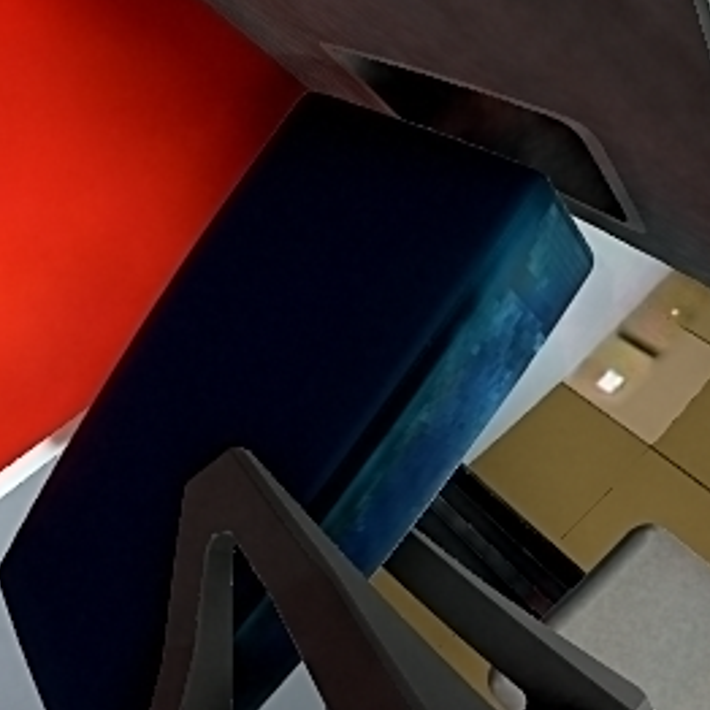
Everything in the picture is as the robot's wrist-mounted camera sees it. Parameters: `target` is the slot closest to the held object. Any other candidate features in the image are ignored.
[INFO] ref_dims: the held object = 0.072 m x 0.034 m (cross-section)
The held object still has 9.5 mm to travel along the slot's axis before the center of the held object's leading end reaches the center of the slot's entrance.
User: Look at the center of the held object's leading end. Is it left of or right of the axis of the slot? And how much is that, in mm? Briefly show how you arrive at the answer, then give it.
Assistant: Leading end at [444, 159], slot at [468, 124]
Gap along the axis ≈ 9.5 mm
Pushed straight in, it lands at [469, 124]
Its miss has a component of 0.7 px right
Scale that way ≈ 4.7 px/mm
Offset = 0.7 / 4.7 = 0.1 mm
So: Right, 0.1 mm

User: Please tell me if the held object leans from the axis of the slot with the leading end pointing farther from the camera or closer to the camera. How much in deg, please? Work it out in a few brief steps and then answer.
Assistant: If it were straight, the held object would be seen about 79° from end-on
It's seen about 76° from end-on
Its back end leans 79 - 76 = 3° closer to the camera, so its leading end points farther from the camera
So: Farther, 3°

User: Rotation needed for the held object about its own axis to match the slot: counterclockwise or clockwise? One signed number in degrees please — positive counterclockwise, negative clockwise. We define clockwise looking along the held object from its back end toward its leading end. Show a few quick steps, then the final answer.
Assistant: Across its leading end, its midline runs from [346, 121] to [579, 217]
Matched to the slot, that would run from [348, 123] to [577, 215]
So it's rolled about 1° clockwise
So: 1

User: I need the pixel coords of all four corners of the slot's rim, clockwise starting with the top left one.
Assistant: [327, 46], [574, 125], [632, 227], [407, 125]

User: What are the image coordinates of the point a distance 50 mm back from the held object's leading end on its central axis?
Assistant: [307, 354]

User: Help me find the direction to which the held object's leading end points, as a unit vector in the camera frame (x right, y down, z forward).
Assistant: [0.57, -0.82, -0.01]

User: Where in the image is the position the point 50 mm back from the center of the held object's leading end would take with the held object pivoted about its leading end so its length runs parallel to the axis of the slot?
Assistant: [308, 352]
